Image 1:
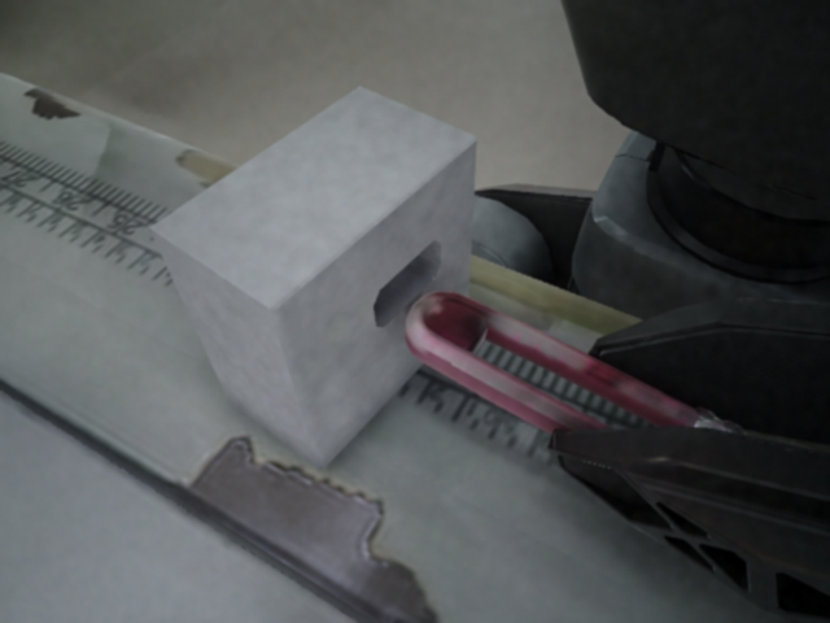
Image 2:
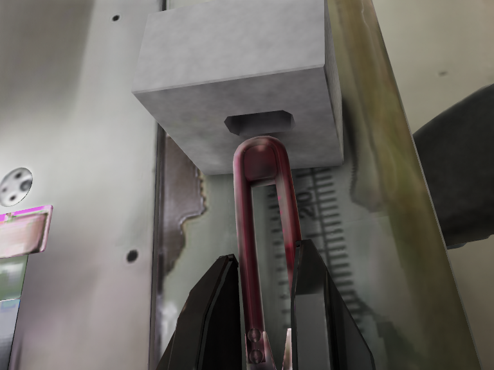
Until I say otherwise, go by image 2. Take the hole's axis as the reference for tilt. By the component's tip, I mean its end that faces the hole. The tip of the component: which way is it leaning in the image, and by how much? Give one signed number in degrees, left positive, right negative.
9°
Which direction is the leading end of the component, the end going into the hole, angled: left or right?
left
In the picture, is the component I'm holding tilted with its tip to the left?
Yes
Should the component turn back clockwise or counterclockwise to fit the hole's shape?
counterclockwise
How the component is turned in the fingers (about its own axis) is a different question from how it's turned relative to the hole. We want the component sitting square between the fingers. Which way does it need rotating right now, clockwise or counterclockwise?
It needs rotating counterclockwise, by 6°.
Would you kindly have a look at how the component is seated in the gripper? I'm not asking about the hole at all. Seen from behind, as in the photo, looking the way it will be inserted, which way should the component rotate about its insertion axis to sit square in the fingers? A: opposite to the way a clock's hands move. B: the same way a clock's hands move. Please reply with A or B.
A
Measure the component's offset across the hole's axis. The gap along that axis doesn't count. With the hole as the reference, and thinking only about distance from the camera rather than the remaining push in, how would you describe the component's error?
Further from the camera than the target
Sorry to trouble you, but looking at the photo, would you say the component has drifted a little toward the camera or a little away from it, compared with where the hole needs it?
away
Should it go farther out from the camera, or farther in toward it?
Farther in toward the camera, 6.3 mm.
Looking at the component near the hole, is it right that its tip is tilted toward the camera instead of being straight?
Yes
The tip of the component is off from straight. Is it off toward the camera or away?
toward
